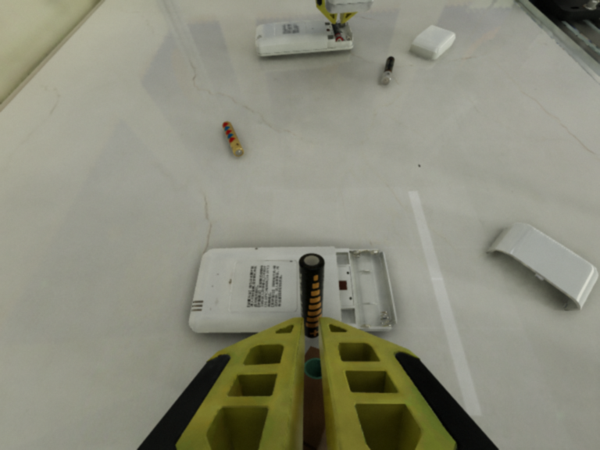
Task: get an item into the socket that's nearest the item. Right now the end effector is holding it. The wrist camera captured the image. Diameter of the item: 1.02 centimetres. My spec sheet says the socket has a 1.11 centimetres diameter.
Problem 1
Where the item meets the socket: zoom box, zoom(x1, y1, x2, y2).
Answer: zoom(220, 270, 380, 430)
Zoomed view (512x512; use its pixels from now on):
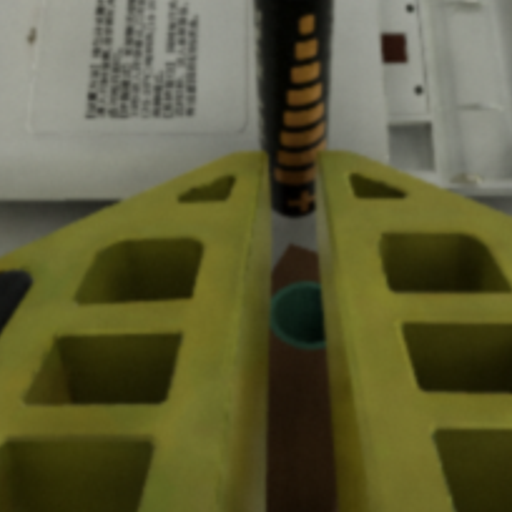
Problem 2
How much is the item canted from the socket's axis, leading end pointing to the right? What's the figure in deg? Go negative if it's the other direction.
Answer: -1
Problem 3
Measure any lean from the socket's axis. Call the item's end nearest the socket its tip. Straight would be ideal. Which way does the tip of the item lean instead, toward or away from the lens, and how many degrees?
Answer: Away from the lens, 23°
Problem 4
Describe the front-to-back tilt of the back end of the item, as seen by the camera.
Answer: Leaning toward the camera
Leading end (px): (293, 192)
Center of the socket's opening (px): (308, 313)
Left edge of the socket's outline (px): (274, 312)
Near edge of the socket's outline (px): (309, 343)
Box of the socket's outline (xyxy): [274, 286, 343, 342]
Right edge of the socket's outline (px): (344, 314)
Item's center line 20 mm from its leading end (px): (293, 105)
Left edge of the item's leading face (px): (261, 191)
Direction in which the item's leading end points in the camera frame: [0.03, 0.87, 0.50]
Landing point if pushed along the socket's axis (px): (295, 313)
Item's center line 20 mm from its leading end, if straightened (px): (291, 68)
